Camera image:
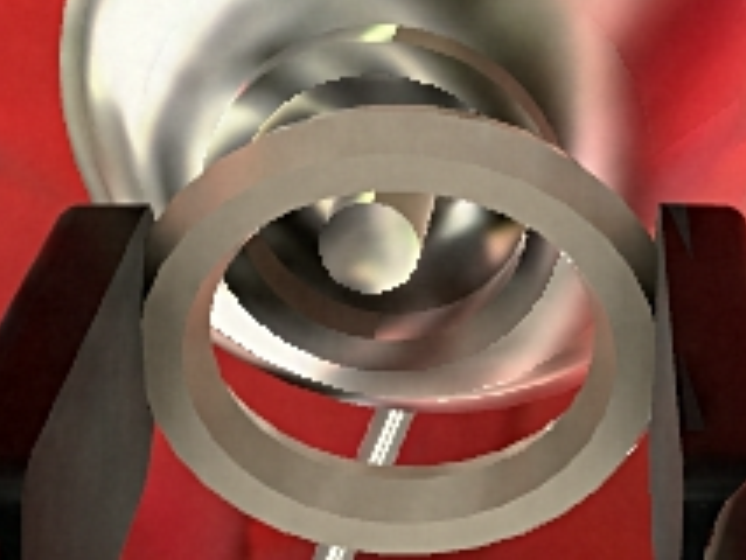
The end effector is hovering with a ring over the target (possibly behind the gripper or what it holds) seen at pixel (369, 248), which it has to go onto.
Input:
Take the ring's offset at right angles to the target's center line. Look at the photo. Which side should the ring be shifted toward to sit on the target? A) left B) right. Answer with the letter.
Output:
A
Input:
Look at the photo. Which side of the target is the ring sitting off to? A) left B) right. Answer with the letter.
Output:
B
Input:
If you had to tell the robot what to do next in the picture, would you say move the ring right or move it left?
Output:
I'd say move it left.
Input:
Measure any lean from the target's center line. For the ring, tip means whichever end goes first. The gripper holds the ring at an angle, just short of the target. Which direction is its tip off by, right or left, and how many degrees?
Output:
Left, 6.4 degrees
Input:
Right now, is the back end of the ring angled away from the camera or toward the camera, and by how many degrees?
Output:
Away from the camera, 8.5 degrees
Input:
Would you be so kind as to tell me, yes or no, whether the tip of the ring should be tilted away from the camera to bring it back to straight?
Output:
Yes
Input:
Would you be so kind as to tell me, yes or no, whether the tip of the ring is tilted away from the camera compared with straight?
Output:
No
